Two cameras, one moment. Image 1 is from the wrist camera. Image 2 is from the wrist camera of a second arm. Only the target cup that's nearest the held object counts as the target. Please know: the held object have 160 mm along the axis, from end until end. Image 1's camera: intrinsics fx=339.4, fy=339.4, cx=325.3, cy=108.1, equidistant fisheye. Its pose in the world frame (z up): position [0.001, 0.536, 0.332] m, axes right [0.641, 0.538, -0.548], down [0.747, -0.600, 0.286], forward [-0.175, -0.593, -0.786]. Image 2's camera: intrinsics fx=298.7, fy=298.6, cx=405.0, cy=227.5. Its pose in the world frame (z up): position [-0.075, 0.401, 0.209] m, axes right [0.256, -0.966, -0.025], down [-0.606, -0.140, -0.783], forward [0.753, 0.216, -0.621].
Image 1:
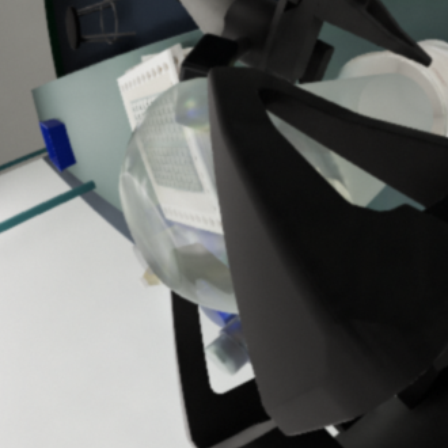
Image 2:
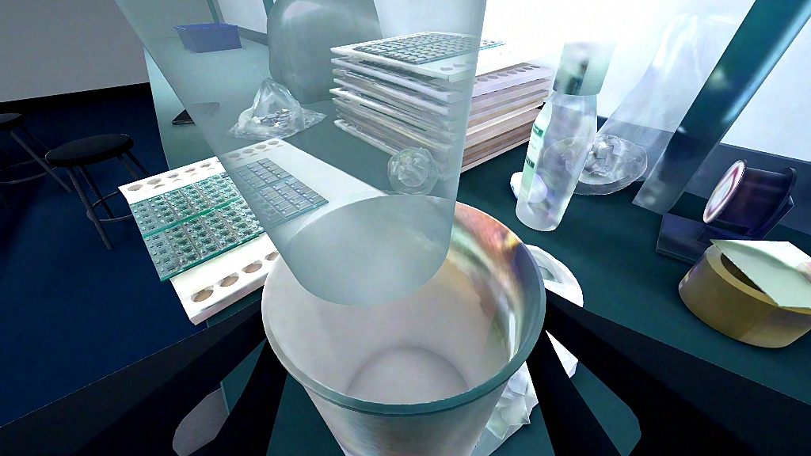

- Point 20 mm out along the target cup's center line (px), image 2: [401, 216]
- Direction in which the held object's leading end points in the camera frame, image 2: [0.06, 0.73, 0.68]
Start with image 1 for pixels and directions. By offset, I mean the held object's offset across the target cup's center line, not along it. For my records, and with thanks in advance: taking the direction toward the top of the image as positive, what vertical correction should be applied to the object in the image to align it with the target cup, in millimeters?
-7.1 mm
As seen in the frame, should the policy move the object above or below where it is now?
Below
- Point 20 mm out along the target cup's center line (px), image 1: [369, 128]
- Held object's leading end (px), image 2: [370, 236]
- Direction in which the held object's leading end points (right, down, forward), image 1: [0.59, -0.21, 0.78]
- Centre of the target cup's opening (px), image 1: [382, 118]
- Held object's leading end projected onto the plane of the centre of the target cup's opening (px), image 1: [398, 110]
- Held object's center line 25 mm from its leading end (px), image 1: [374, 124]
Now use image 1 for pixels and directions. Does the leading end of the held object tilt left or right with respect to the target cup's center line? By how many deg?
3 degrees right
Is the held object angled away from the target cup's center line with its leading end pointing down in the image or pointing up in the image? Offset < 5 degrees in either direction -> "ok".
ok
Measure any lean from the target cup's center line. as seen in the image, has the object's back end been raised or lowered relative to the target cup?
it's been raised.
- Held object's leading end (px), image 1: [393, 114]
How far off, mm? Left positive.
-10.4 mm
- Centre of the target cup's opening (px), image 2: [403, 266]
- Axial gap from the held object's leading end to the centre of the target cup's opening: 7.3 mm
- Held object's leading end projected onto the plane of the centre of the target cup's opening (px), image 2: [372, 253]
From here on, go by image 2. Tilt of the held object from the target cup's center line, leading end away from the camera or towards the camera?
Away
